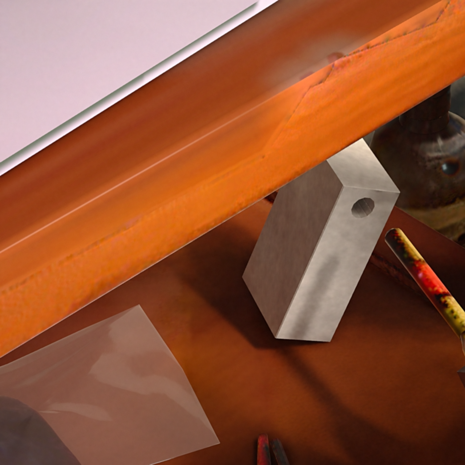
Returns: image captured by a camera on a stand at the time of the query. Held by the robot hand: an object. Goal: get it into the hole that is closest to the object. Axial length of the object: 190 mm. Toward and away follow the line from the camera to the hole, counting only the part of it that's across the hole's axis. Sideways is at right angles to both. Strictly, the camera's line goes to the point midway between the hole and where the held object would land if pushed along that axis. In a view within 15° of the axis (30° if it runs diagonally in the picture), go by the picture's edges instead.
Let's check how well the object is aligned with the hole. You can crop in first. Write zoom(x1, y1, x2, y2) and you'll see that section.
zoom(310, 150, 460, 300)
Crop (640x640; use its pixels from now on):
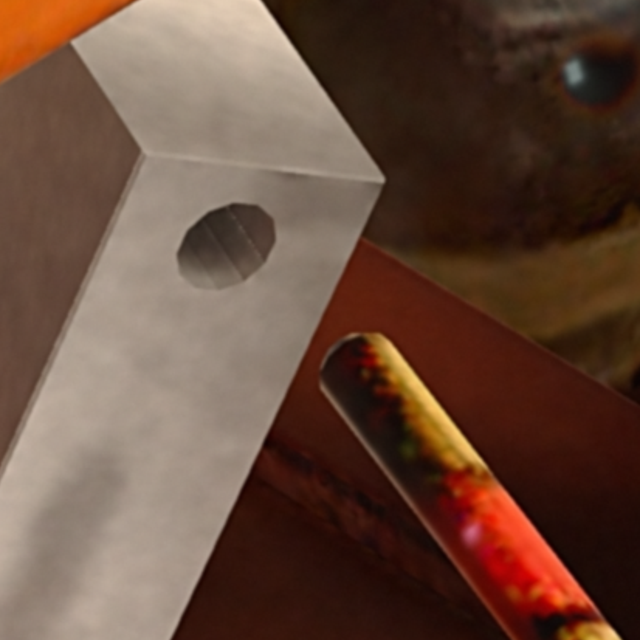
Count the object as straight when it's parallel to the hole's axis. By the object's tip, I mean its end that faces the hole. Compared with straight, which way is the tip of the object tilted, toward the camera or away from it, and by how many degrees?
Toward the camera, 8.0°
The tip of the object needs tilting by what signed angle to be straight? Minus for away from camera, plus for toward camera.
-8.0°
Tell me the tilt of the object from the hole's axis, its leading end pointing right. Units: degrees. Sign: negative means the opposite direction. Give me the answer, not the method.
-2.9
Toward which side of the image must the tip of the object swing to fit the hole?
Right
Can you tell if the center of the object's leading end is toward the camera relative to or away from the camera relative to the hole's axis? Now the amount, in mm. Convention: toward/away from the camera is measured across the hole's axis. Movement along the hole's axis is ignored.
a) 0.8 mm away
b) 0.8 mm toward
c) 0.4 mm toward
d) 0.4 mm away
b
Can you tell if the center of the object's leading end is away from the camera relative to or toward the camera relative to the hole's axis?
toward
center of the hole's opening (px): (226, 246)
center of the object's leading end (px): (347, 354)
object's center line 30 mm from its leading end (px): (523, 583)
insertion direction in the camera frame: [-0.33, -0.59, 0.74]
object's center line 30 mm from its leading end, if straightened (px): (490, 567)
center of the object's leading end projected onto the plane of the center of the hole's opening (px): (255, 219)
